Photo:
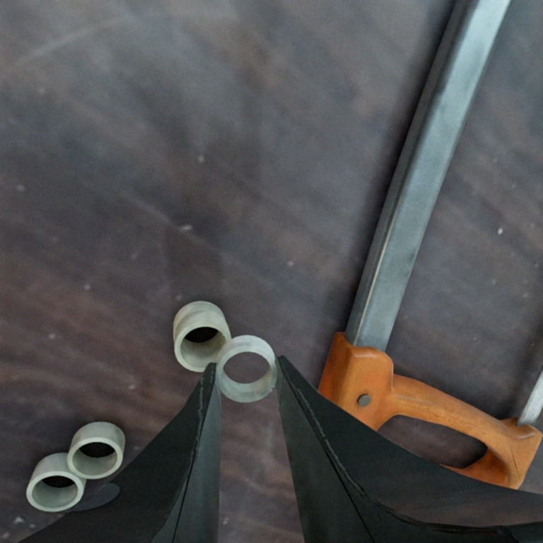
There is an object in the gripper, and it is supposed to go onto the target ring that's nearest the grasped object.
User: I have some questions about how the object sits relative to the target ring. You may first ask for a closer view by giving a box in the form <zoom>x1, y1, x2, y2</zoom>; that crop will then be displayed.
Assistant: <zoom>110, 220, 350, 460</zoom>
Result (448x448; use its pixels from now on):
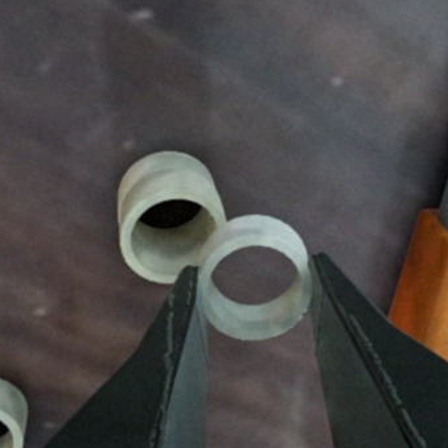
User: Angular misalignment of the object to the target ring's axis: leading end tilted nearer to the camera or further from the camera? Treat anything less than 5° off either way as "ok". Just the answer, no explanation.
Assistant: further
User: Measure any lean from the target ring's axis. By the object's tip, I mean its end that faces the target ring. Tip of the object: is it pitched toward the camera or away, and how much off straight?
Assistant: Away, 7°
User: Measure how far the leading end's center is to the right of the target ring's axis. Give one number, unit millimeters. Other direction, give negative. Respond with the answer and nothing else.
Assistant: 13.4
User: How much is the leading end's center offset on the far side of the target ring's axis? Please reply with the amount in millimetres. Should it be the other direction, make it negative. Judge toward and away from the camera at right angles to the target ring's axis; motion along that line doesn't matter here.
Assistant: 6.4
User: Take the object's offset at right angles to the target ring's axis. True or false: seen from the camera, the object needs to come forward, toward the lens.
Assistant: True
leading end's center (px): (253, 265)
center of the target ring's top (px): (175, 237)
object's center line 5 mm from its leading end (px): (254, 277)
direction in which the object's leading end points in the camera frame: [-0.10, -0.23, 0.97]
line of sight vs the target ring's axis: 30°
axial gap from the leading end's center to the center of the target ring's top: 7.3 mm
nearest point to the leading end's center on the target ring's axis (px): (178, 256)
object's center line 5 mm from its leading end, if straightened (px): (258, 279)
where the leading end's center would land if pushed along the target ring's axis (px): (247, 246)
